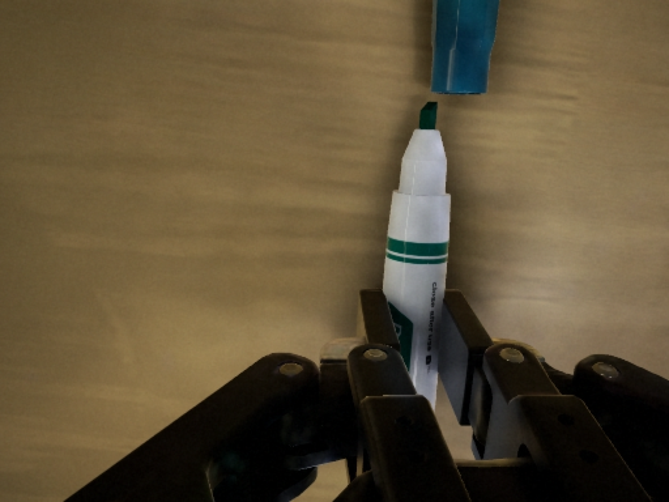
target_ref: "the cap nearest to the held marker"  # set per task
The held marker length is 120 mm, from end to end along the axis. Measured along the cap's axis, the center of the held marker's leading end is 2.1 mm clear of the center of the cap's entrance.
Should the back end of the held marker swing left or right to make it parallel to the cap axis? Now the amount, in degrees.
right, 1°

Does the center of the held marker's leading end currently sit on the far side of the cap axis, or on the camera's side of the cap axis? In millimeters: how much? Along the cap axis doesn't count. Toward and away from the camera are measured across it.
Unclear from this view: somewhere between 19.0 mm to the camera's side and 9.0 mm to the far side. A closer look or another angle would help.

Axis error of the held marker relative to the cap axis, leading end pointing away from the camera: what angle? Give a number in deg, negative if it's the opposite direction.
+1
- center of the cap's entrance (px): (458, 93)
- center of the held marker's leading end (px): (430, 101)
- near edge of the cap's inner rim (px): (459, 92)
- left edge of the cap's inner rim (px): (433, 92)
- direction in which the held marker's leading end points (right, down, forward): [0.05, -0.98, -0.20]
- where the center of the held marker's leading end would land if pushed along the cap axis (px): (431, 93)
